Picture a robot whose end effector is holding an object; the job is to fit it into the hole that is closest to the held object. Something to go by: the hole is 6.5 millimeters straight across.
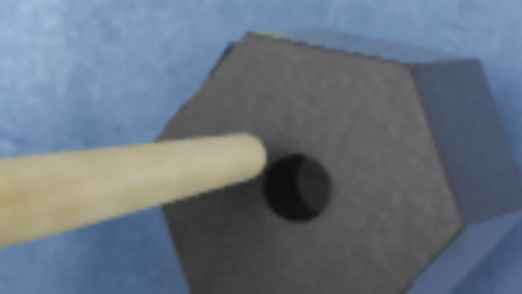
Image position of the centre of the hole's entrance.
(297, 188)
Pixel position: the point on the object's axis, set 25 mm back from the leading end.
(152, 174)
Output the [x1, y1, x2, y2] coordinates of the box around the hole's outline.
[263, 154, 331, 222]
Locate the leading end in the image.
(248, 155)
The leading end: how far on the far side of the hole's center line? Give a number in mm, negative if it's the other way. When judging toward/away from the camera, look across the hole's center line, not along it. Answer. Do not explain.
-3.4
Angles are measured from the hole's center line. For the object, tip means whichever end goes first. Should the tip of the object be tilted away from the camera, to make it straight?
No
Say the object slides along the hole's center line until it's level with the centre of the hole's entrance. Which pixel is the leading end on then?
(324, 143)
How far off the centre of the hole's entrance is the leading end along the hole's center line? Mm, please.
21.4 mm
